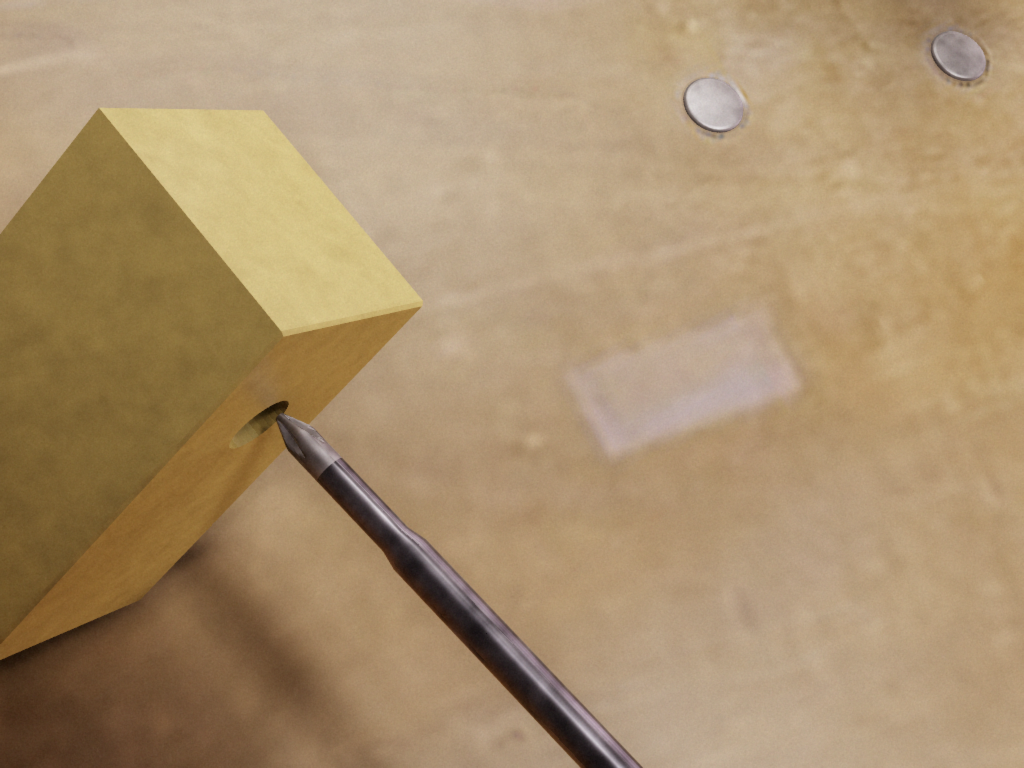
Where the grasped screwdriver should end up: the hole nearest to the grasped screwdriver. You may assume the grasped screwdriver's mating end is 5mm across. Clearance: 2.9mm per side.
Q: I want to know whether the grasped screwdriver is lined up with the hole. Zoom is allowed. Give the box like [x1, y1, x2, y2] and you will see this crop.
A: [160, 340, 450, 630]
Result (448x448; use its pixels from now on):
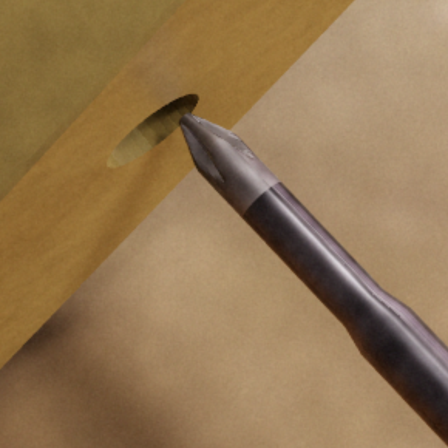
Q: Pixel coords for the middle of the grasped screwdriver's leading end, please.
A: [184, 117]
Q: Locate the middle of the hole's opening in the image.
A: [153, 130]
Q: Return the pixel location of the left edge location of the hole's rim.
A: [107, 166]
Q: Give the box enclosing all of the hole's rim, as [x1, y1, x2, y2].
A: [106, 93, 199, 167]
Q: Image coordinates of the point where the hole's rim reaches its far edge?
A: [162, 141]
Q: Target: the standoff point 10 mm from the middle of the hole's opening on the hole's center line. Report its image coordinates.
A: [218, 212]
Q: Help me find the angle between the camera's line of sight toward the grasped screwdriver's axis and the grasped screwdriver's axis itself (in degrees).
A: 76°
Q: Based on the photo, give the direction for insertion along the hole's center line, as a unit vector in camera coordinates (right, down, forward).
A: [-0.64, -0.75, 0.17]
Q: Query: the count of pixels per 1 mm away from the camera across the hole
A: 2.6
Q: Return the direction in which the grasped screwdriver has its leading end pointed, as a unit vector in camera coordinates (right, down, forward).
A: [-0.69, -0.70, 0.16]
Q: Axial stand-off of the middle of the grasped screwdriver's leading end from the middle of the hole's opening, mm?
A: 1 mm
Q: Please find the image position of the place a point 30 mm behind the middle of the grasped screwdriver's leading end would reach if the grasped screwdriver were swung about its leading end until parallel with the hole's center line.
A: [382, 364]
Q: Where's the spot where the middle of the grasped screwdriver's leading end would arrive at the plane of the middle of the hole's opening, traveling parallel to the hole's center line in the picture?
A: [178, 111]
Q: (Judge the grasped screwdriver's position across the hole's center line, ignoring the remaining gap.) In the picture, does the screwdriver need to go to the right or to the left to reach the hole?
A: It needs to go to the left.
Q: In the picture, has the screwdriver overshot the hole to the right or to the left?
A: It has overshot to the right.
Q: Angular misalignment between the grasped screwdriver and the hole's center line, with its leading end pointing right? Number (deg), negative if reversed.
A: -4
